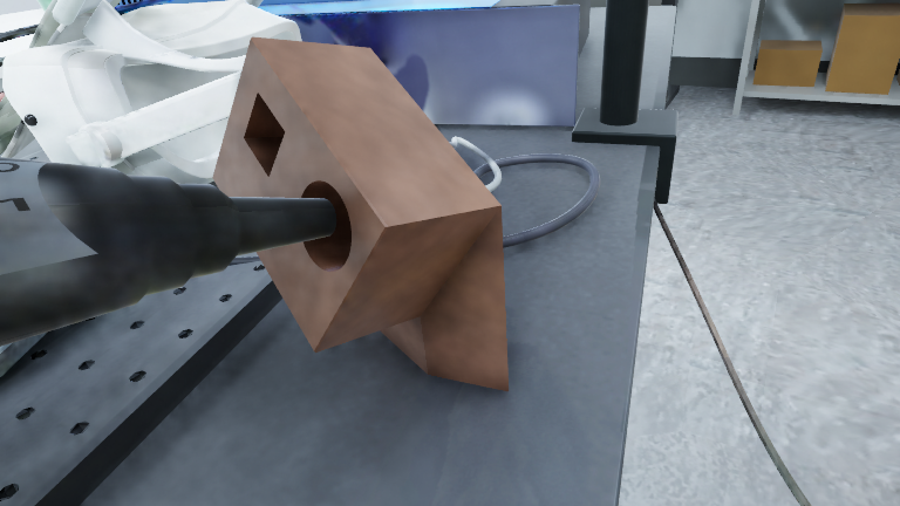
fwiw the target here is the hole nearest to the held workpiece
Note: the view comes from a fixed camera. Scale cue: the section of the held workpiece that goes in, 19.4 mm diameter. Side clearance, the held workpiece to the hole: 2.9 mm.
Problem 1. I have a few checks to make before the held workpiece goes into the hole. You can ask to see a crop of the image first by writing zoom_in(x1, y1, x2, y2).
zoom_in(120, 0, 610, 490)
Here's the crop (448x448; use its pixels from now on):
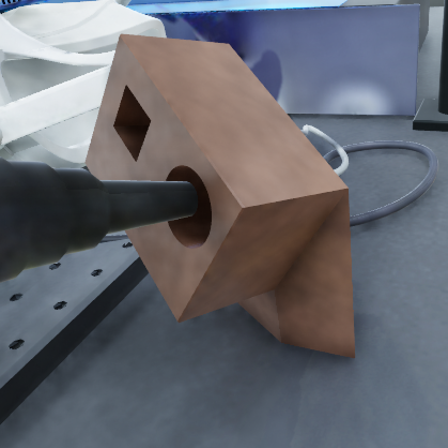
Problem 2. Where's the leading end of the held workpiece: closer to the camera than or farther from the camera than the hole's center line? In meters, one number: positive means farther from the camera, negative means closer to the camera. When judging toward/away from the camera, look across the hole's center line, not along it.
-0.006
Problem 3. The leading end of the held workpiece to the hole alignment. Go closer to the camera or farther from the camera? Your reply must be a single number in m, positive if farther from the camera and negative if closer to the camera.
0.006
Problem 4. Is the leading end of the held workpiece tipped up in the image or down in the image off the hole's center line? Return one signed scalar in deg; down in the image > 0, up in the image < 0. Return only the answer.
3
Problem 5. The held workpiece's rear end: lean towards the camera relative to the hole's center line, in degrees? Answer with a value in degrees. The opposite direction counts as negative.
1
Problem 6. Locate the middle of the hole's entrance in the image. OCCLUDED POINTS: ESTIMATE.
(186, 207)
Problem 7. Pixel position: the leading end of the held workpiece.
(187, 199)
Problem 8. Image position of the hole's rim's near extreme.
(210, 203)
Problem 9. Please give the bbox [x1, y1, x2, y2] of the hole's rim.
[163, 165, 211, 248]
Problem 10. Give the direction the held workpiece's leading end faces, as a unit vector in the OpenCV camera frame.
[0.68, -0.13, 0.72]
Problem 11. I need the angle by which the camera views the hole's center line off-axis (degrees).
57
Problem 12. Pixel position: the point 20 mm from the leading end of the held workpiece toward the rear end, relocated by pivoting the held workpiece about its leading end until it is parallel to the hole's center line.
(123, 209)
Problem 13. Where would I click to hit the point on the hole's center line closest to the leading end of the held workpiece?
(178, 209)
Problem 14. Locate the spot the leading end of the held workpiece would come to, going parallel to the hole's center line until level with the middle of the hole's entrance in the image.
(196, 197)
